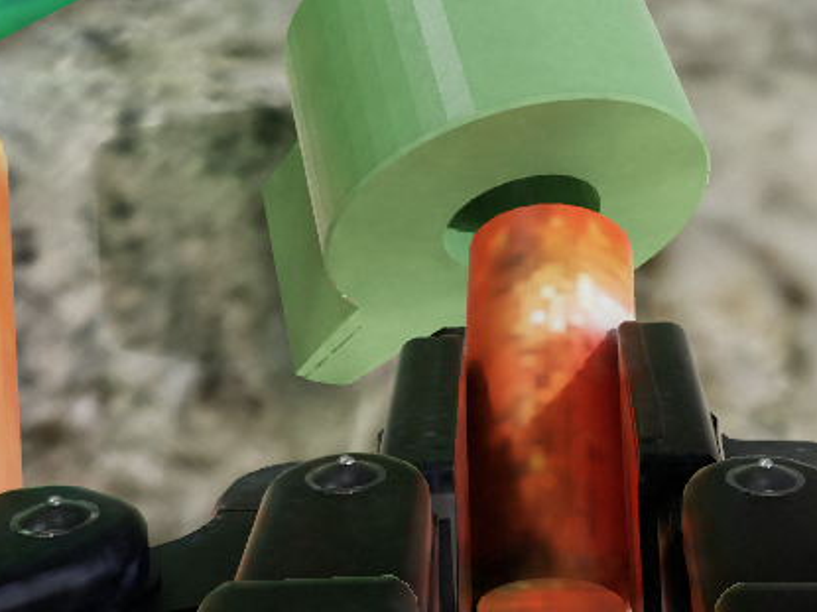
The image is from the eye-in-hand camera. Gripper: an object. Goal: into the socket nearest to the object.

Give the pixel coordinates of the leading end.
(550, 254)
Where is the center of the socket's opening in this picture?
(522, 223)
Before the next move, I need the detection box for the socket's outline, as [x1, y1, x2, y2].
[442, 174, 600, 269]
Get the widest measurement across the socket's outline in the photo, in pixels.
164 px
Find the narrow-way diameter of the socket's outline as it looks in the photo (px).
84 px
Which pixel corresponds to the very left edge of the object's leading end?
(470, 263)
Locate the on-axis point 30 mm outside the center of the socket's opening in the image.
(591, 440)
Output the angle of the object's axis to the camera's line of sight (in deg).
54°
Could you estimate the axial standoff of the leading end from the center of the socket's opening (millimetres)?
12.7 mm
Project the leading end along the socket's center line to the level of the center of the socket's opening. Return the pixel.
(521, 165)
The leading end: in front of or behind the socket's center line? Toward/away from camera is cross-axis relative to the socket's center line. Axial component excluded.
In front
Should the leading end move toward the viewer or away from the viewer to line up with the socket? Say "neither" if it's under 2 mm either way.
Away
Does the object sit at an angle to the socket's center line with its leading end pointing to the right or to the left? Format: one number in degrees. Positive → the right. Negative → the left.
+15
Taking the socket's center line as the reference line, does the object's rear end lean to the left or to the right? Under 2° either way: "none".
Left
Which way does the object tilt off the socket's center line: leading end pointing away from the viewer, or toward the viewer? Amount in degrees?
Away, 8°
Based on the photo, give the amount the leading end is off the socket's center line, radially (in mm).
13.1 mm
